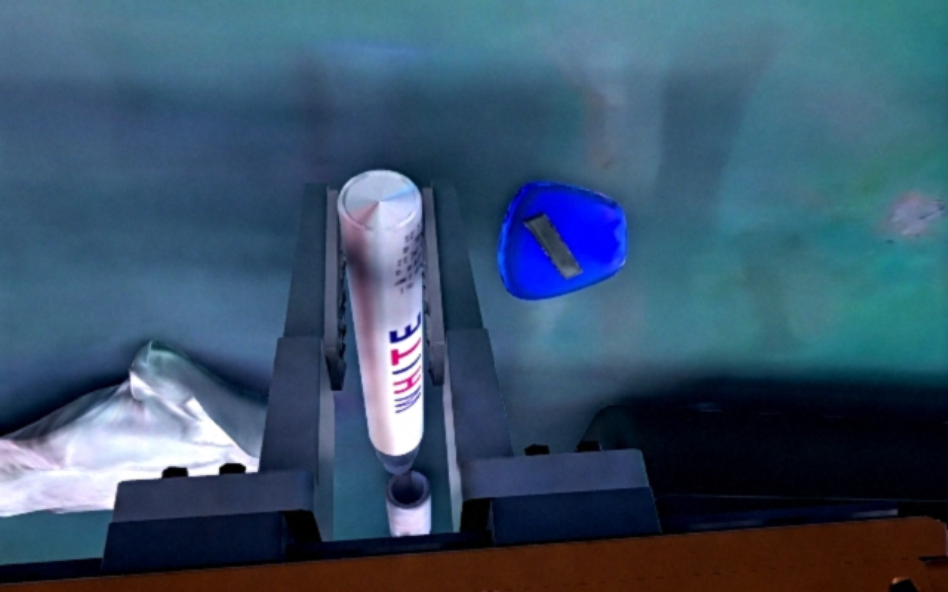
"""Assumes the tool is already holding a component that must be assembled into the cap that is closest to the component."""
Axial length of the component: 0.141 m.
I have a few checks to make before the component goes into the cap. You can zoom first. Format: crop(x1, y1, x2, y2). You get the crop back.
crop(300, 360, 450, 510)
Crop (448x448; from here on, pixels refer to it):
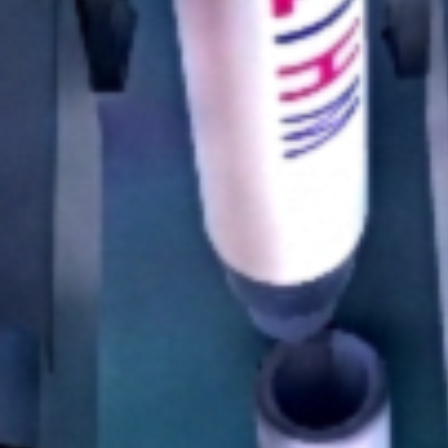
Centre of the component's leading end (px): (294, 337)
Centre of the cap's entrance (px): (320, 384)
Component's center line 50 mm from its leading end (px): (280, 142)
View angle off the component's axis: 22°
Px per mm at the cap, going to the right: 8.9
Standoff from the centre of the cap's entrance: 6.8 mm
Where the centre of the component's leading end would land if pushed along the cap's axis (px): (297, 367)

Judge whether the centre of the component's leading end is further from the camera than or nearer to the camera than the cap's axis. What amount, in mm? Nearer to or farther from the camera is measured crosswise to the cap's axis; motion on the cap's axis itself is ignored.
Further, 2.5 mm

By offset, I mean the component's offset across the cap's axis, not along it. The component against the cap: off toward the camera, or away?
away

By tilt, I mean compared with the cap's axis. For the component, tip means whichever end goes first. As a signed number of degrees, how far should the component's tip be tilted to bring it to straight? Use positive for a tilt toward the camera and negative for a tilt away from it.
+9°

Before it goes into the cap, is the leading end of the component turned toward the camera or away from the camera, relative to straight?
away
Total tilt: 9°
